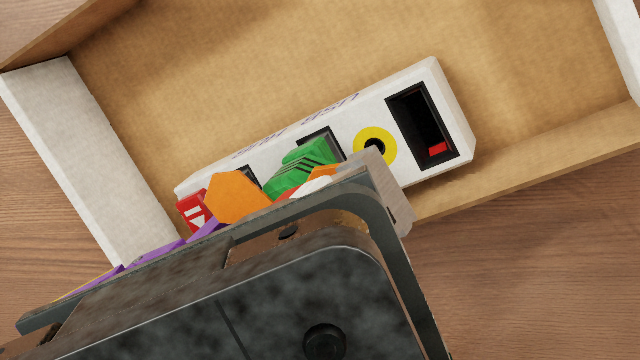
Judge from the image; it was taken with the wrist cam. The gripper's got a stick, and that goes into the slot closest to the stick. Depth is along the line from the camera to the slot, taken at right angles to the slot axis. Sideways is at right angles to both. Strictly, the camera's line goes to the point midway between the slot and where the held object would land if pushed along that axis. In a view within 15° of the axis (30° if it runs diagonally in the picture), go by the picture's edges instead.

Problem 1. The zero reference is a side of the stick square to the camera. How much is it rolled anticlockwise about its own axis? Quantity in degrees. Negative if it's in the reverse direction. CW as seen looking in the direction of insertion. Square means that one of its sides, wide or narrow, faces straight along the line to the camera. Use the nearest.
-25
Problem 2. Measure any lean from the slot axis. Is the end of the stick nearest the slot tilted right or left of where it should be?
right
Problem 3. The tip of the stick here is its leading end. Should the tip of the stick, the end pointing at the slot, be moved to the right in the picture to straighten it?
No
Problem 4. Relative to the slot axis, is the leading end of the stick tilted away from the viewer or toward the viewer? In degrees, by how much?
toward, 11 deg
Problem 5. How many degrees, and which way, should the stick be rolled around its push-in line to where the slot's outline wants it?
2° clockwise.
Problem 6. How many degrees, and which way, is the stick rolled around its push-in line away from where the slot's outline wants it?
2° counterclockwise.
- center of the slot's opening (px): [422, 127]
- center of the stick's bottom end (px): [385, 184]
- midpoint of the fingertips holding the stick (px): [301, 284]
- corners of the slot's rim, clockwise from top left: [388, 100], [421, 85], [455, 154], [422, 167]
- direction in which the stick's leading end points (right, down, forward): [0.47, -0.46, 0.75]
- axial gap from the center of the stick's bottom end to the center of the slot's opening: 0.0785 m
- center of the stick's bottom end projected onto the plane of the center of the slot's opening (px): [415, 124]
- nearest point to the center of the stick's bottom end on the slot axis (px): [393, 189]
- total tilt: 14 deg
